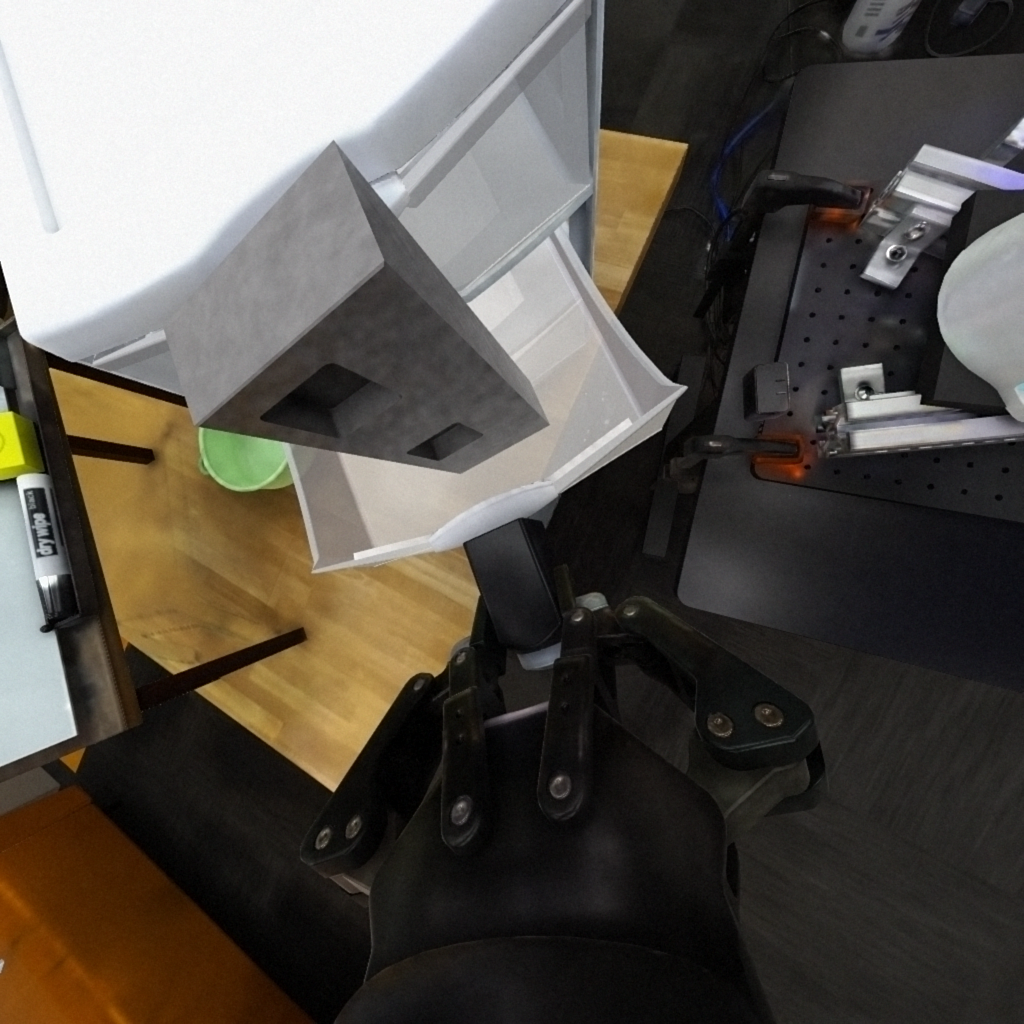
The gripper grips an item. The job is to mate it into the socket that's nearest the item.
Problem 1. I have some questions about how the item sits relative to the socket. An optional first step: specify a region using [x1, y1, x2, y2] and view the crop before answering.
[210, 240, 710, 740]
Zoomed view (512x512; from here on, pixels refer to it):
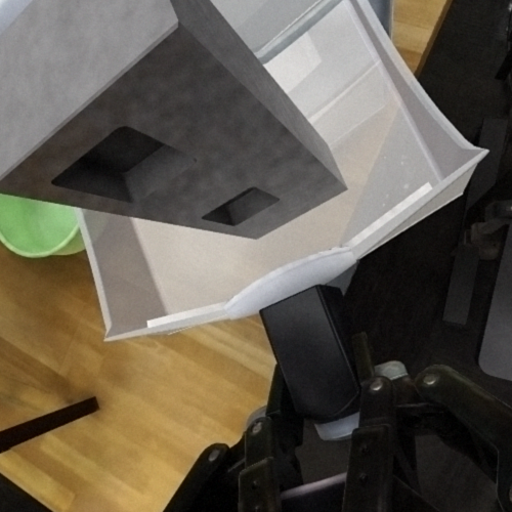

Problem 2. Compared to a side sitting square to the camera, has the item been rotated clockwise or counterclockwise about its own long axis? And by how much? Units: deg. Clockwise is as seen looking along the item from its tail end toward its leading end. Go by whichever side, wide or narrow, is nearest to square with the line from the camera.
counterclockwise, 21°

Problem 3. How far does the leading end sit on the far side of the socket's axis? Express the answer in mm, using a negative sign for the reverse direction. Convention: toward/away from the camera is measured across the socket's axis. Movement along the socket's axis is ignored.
-13.1

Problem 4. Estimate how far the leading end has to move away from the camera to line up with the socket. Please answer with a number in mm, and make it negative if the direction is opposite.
13.1

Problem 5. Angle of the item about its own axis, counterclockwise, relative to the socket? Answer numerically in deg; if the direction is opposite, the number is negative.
0

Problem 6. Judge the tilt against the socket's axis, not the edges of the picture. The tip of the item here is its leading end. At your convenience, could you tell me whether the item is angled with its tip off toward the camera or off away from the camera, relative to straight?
Away

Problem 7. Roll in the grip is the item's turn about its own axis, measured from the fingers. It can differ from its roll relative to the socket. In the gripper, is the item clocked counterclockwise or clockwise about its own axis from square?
counterclockwise
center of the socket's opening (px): x=242, y=208
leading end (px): x=301, y=298
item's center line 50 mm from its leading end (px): x=335, y=392
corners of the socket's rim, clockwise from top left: x=199, y=218, x=252, y=185, x=281, y=199, x=234, y=226
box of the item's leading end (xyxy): [256, 282, 341, 310]
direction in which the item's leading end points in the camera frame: [-0.34, -0.92, 0.21]
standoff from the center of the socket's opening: 62.4 mm
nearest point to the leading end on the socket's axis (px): x=283, y=307
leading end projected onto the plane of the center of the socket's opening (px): x=256, y=193
